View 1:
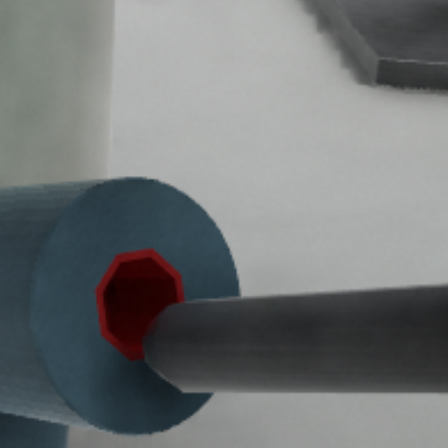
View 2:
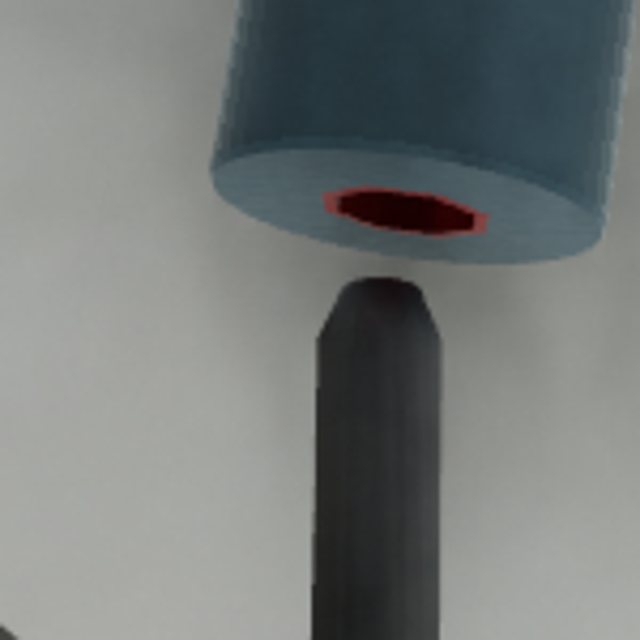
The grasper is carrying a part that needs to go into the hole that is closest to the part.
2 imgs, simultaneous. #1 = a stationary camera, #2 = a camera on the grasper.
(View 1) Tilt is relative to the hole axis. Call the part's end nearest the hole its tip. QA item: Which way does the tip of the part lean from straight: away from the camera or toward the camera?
The tip leans 7° toward the camera.

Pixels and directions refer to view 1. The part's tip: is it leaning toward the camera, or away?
toward

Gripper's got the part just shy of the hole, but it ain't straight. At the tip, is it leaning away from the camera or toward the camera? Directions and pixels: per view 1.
Toward

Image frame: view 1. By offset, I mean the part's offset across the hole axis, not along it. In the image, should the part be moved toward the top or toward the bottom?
Top

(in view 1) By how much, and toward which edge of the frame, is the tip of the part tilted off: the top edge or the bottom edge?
4° toward the bottom edge

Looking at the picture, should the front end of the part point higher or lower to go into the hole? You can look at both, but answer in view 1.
higher
